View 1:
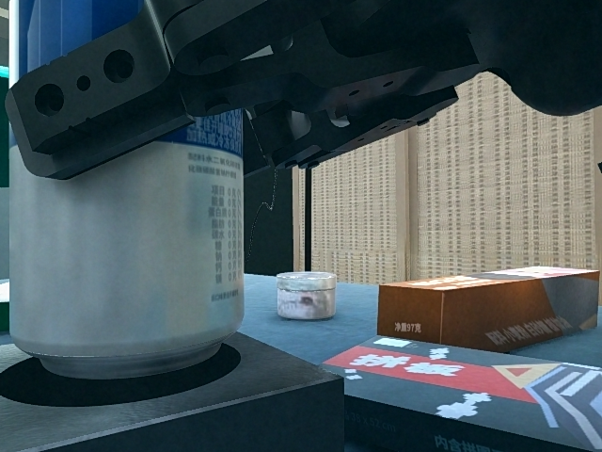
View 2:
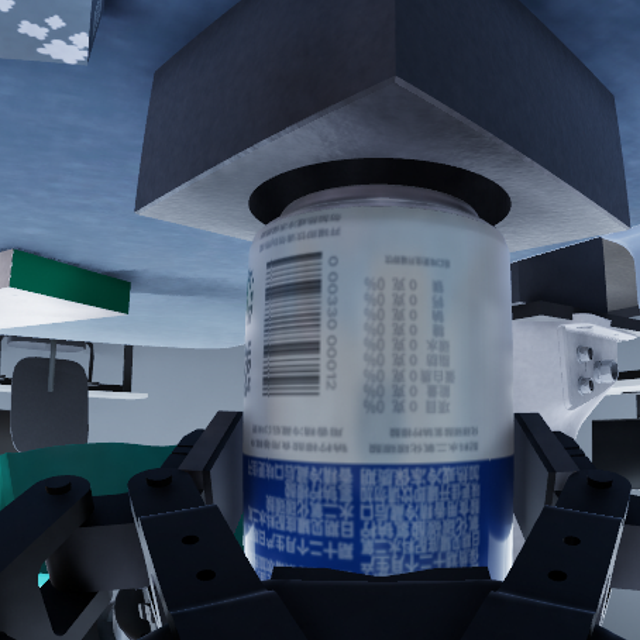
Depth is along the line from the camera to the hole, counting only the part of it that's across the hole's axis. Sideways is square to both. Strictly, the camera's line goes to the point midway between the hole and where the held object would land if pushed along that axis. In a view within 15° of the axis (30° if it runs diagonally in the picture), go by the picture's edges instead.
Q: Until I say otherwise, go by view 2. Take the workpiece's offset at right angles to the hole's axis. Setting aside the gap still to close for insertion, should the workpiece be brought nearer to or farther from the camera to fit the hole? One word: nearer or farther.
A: farther
